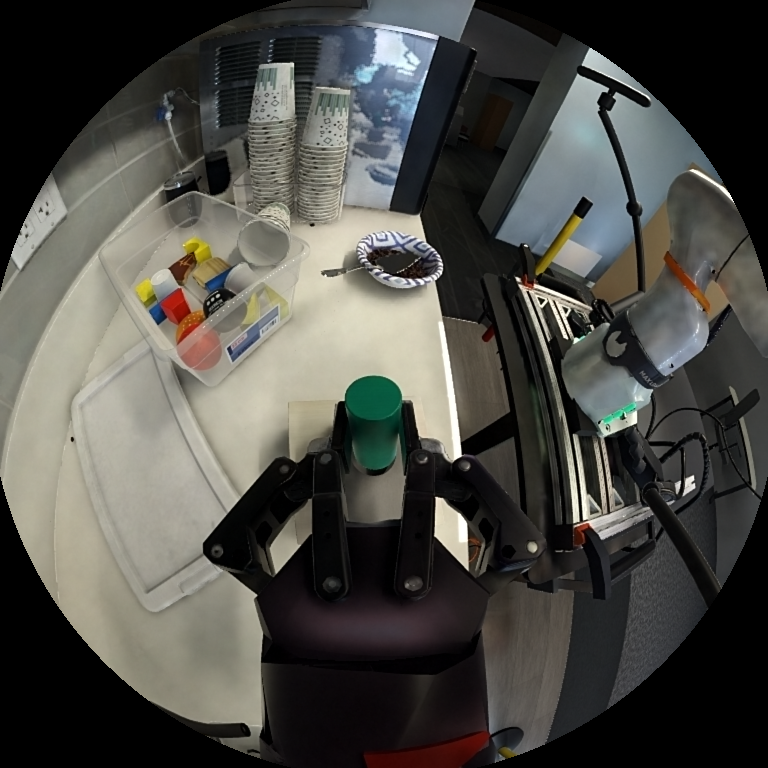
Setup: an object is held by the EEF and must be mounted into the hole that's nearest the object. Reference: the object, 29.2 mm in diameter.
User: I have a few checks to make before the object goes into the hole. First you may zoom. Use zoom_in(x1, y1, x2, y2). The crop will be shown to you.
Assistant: zoom_in(330, 390, 450, 510)
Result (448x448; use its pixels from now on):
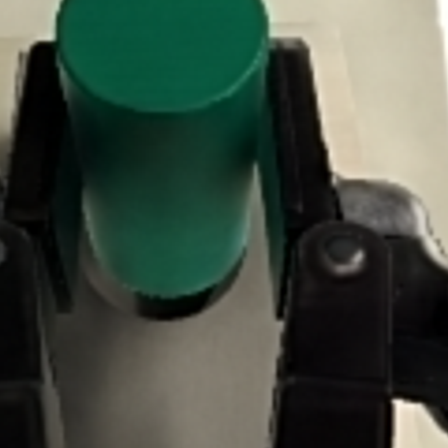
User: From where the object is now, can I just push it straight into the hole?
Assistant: No. Tilt the object's upper end 10° right and 13° down in the image, pivoting on its bottom. Then guide it straight in.
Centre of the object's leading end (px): (168, 225)
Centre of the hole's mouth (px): (161, 235)
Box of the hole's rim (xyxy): [74, 153, 246, 320]
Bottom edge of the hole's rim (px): (160, 320)
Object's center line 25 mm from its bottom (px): (166, 158)
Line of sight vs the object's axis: 26°
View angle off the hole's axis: 15°
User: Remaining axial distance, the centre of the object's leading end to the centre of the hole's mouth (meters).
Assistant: Can't tell exactly at this size: about 0.000 to 0.015 m. A closer look would help.
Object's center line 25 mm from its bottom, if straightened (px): (194, 191)
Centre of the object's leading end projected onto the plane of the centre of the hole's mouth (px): (161, 235)
